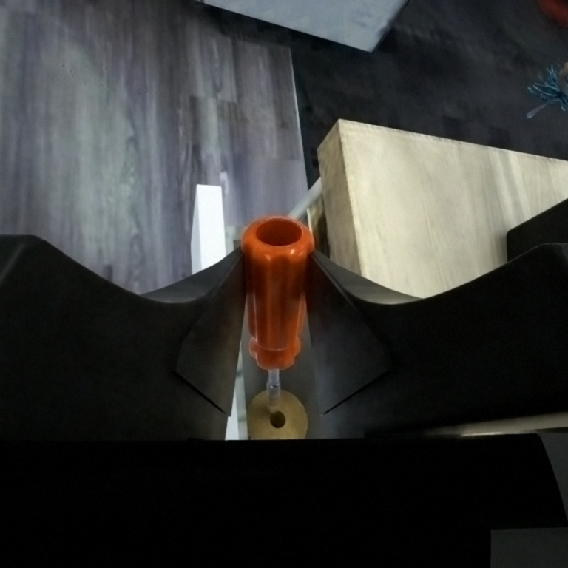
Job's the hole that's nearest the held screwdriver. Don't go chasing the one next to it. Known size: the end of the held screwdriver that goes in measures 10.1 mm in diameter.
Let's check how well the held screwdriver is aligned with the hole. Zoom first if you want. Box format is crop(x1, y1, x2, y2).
crop(240, 360, 340, 460)
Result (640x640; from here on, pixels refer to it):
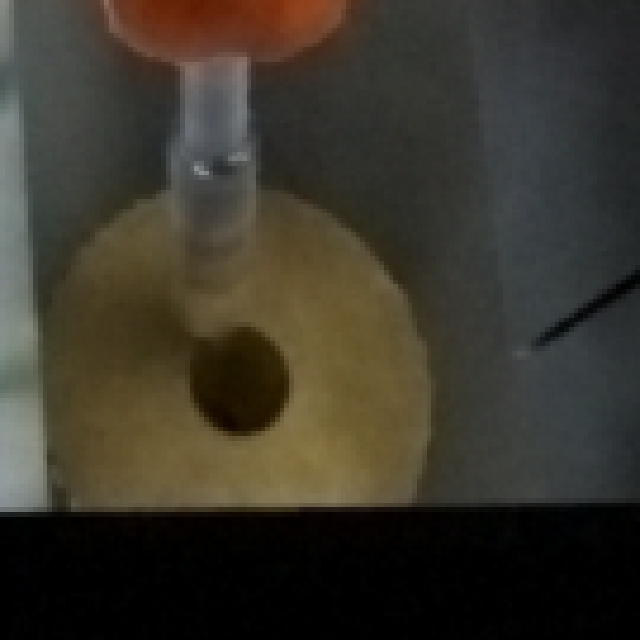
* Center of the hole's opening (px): [239, 379]
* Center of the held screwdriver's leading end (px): [208, 337]
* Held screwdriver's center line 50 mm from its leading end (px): [212, 175]
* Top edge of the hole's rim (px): [240, 325]
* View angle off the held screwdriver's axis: 20°
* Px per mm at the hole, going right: 7.3
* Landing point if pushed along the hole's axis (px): [205, 342]
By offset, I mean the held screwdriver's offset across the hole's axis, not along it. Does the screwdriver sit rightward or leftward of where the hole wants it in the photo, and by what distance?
Leftward, 4.8 mm
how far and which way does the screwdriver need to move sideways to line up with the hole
4.8 mm right
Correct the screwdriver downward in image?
Yes
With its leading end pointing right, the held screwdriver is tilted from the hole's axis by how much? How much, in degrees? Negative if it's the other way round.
12
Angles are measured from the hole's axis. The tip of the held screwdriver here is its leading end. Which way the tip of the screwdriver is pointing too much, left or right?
It points too much to the right.
